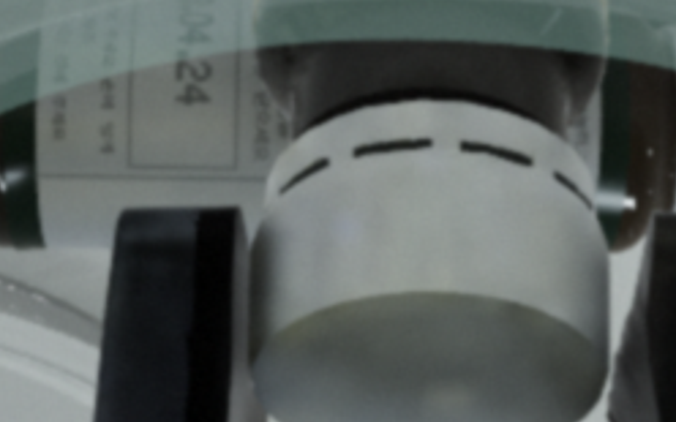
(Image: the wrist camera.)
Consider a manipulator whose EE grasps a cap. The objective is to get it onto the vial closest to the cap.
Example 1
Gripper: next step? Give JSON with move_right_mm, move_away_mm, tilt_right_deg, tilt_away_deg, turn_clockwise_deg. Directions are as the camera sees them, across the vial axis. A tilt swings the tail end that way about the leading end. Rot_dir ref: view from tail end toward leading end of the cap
{"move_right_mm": -0.2, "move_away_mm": 1.6, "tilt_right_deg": 0, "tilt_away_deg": 0, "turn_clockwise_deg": 0}
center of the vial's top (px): (428, 173)
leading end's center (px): (430, 198)
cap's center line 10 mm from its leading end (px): (429, 335)
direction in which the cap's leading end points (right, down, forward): [-0.03, -0.82, 0.58]
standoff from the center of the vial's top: 0.003 m
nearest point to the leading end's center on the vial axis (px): (428, 212)
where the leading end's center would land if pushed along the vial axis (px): (431, 159)
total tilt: 1°
